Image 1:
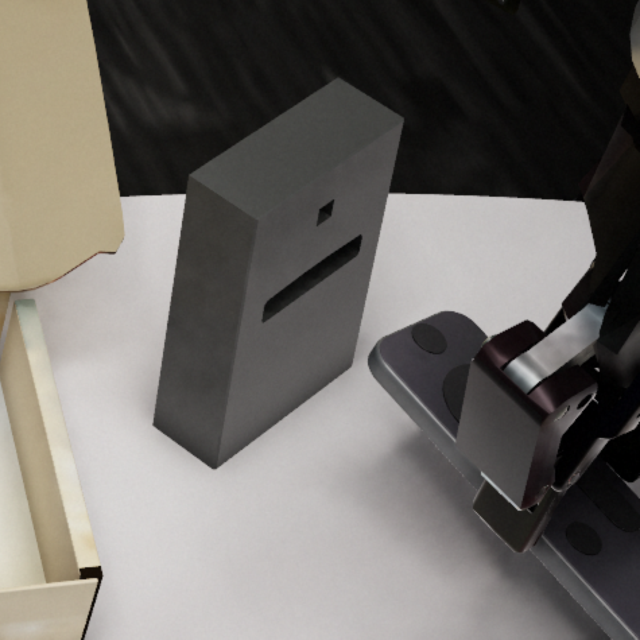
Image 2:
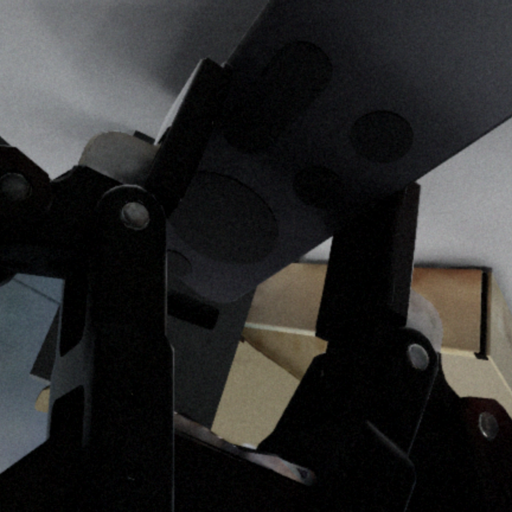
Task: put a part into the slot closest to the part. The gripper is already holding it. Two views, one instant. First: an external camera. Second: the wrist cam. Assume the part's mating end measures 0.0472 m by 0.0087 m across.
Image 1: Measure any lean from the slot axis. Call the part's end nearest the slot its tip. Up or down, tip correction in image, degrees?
Down 13°

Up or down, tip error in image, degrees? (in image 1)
Up 13°

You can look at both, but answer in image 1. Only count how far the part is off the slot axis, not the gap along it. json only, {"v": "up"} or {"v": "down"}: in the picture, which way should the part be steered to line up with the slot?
{"v": "down"}

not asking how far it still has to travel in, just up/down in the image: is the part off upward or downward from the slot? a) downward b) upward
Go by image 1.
b

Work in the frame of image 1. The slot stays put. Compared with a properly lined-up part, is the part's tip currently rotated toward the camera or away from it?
The tip is rotated 5° toward the camera.

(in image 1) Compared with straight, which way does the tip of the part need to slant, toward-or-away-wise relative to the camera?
Away from the camera

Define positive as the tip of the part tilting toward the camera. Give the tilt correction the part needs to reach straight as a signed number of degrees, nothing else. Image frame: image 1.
-5

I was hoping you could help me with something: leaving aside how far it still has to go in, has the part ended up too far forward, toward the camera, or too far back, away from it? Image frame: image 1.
back

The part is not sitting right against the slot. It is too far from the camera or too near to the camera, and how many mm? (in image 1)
Too far from the camera, by 6 mm.

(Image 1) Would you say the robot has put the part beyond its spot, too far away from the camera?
Yes
